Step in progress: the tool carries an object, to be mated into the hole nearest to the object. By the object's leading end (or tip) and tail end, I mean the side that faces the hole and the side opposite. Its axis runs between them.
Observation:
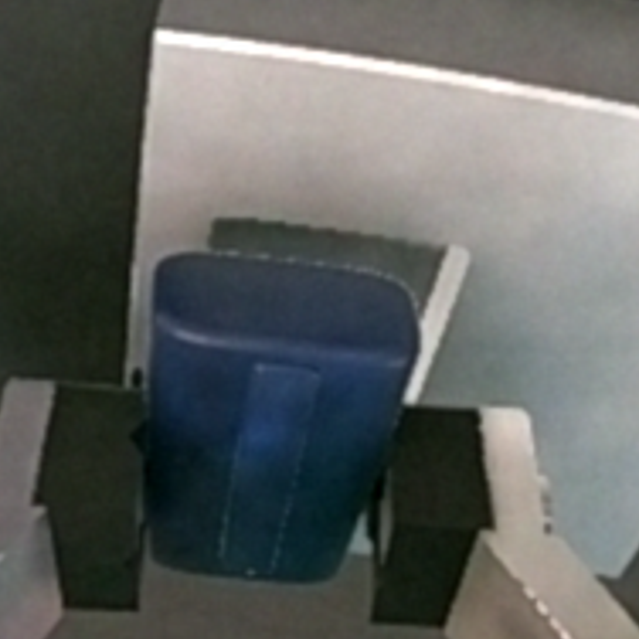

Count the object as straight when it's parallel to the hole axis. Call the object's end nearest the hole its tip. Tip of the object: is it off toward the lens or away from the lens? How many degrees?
Away from the lens, 2°
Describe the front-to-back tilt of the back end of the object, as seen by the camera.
Leaning toward the camera
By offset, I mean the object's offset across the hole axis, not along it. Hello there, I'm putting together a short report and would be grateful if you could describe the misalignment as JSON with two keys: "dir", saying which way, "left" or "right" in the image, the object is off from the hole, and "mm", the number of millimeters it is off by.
{"dir": "left", "mm": 5.2}
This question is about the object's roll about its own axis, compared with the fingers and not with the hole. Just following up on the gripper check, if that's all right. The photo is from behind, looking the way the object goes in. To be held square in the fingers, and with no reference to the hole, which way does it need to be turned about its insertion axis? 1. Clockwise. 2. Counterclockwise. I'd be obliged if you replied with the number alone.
2
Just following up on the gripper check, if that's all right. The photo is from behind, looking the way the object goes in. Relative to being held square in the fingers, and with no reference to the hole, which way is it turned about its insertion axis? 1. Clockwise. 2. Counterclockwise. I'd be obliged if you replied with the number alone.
1
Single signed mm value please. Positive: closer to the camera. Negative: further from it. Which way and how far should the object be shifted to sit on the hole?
-3.4
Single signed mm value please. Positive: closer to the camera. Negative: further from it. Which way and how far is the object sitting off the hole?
3.4
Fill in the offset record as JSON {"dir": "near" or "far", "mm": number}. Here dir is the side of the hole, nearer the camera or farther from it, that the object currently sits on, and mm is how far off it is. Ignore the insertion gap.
{"dir": "near", "mm": 3.4}
